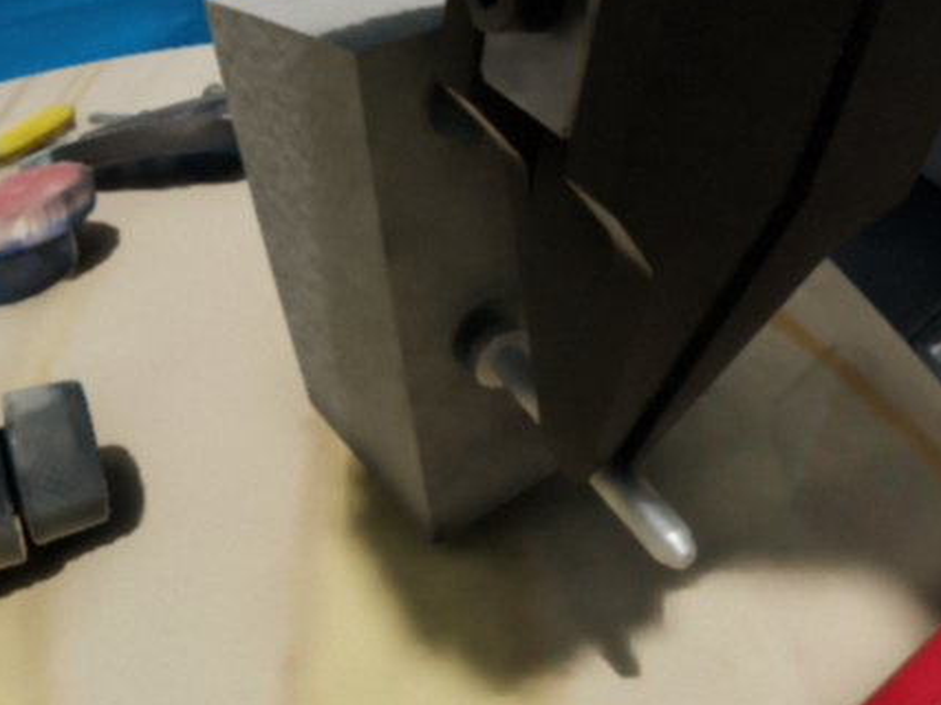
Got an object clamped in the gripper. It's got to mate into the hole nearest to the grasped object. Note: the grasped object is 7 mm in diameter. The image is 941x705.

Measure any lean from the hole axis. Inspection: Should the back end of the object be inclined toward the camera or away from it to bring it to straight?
The back end should be inclined 4° away from the camera.
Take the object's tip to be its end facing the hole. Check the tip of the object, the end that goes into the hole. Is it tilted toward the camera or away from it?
Away from it
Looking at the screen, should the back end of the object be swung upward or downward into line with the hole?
upward
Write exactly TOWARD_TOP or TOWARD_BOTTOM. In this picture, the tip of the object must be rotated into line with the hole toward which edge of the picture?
TOWARD_BOTTOM
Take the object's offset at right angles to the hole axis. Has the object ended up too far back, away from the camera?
No
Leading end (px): (492, 344)
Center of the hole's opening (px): (483, 337)
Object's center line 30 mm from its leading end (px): (673, 545)
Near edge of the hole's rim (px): (464, 321)
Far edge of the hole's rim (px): (502, 352)
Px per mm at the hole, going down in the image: 9.4
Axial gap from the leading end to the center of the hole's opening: 2.2 mm
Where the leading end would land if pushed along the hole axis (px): (480, 334)
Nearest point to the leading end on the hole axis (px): (496, 347)
